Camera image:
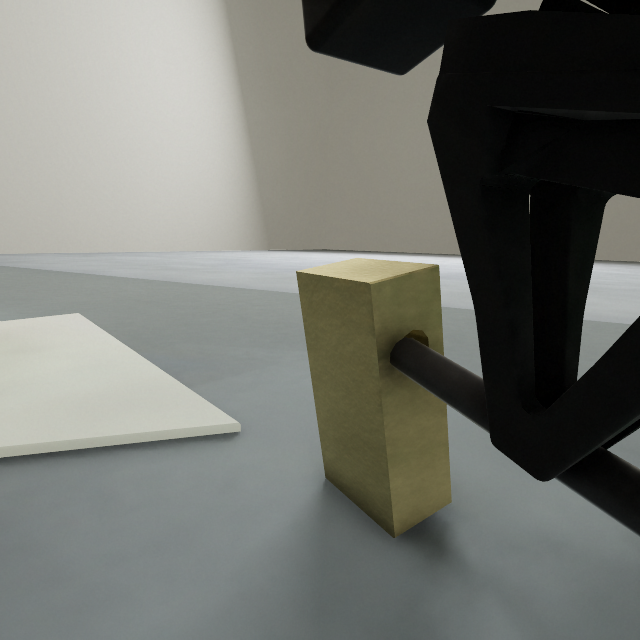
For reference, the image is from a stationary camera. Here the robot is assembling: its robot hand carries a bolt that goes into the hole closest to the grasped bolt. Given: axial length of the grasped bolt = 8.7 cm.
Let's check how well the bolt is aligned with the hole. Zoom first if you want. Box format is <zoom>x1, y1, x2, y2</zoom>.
<zoom>310, 270, 470, 430</zoom>
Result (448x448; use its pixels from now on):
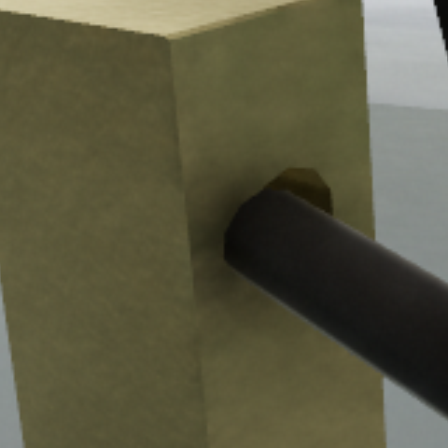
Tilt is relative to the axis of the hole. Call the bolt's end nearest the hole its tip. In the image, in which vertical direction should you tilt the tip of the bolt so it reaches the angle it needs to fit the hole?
Down
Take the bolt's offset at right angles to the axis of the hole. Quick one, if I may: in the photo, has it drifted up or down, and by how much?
Down, 2.4 mm
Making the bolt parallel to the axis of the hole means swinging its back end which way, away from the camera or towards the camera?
towards
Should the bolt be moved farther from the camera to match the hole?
Yes
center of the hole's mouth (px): (292, 220)
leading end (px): (261, 232)
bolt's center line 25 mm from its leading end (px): (432, 340)
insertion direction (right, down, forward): [-0.52, -0.17, 0.84]
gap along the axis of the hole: 0.0014 m
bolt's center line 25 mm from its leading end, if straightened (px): (437, 292)
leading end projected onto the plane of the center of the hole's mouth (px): (252, 229)
